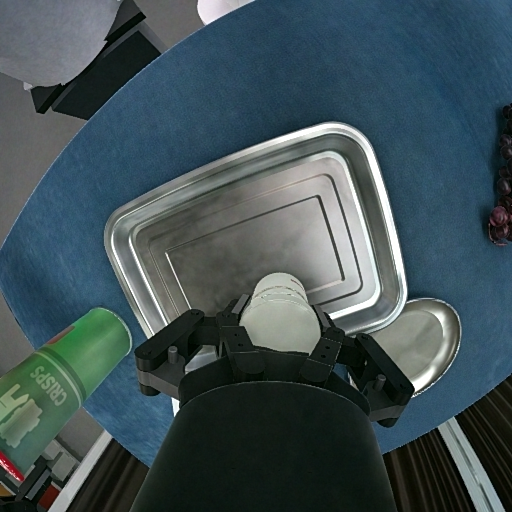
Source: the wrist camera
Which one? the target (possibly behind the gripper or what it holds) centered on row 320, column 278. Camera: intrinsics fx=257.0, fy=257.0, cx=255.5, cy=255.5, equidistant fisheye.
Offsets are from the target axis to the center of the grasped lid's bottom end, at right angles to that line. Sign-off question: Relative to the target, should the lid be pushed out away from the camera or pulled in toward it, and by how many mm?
Out away from the camera, 2.0 mm
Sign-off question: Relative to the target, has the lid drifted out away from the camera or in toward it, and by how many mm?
In toward the camera, 2.0 mm
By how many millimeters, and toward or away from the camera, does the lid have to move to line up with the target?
2.0 mm away from the camera.
